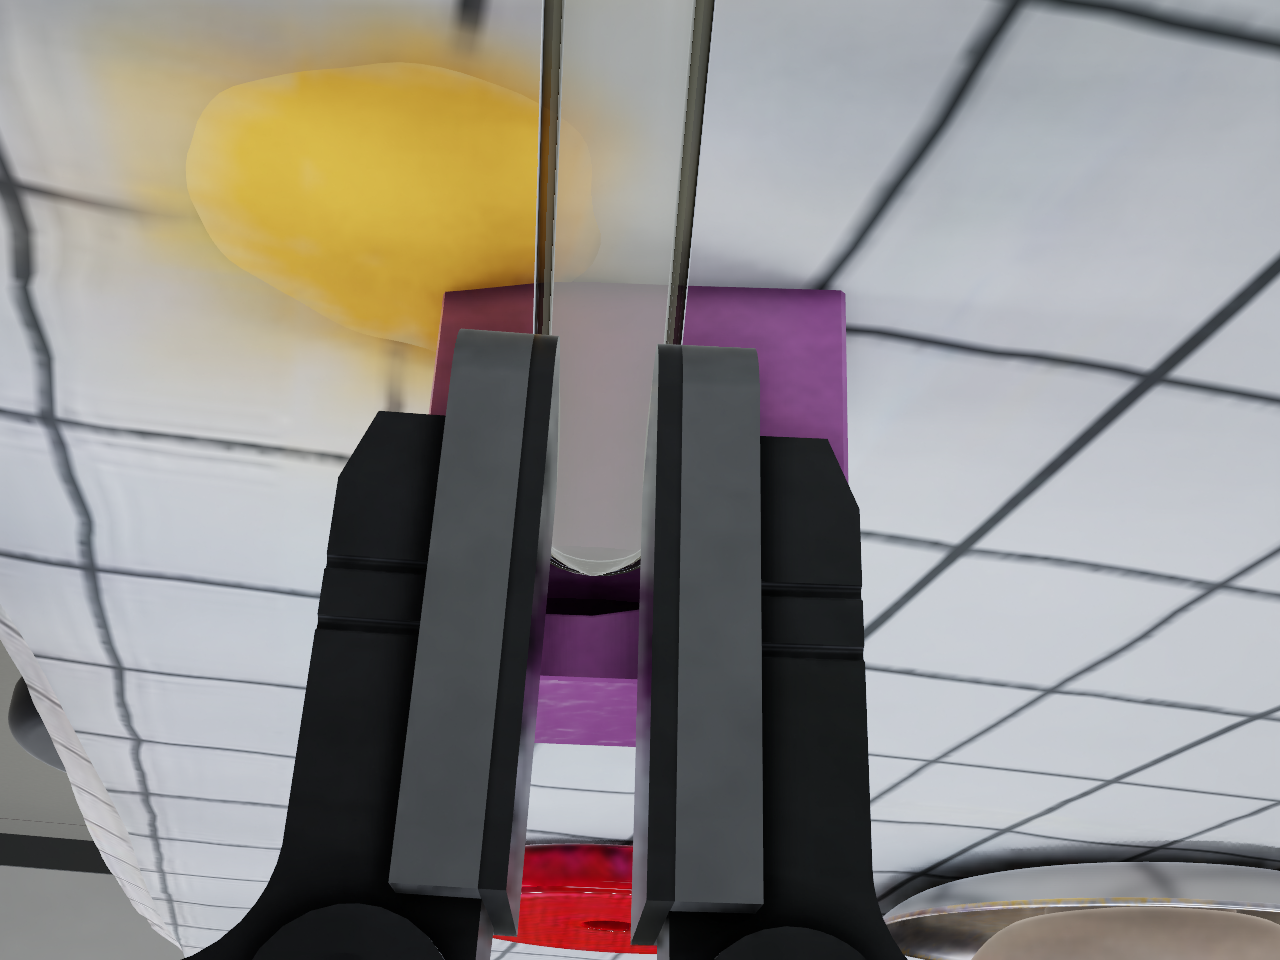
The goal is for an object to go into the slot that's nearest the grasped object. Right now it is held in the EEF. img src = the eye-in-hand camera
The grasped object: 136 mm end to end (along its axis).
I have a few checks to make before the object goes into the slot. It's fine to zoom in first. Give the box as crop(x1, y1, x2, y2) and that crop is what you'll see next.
crop(370, 280, 830, 740)
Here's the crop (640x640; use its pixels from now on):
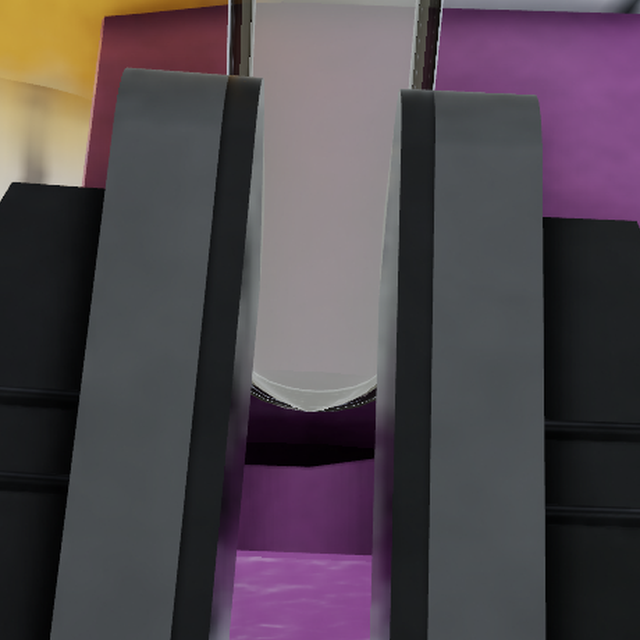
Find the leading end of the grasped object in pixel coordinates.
(309, 408)
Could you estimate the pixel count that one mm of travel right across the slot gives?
16.0
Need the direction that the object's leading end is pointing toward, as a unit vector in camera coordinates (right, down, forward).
[-0.06, 0.62, 0.79]
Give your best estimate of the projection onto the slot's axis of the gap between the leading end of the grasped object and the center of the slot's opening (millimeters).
2 mm
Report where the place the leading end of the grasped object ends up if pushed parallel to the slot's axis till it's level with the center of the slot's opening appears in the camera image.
(311, 423)
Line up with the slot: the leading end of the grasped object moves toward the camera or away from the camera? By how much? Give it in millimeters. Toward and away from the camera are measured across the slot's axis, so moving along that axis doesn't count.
Away, 1 mm
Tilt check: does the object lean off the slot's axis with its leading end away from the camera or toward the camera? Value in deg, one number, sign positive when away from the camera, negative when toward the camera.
-11
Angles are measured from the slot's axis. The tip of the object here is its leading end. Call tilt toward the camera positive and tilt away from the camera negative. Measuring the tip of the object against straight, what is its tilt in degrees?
+11°
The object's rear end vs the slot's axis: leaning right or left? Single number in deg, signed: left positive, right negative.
-6
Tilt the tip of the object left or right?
Right
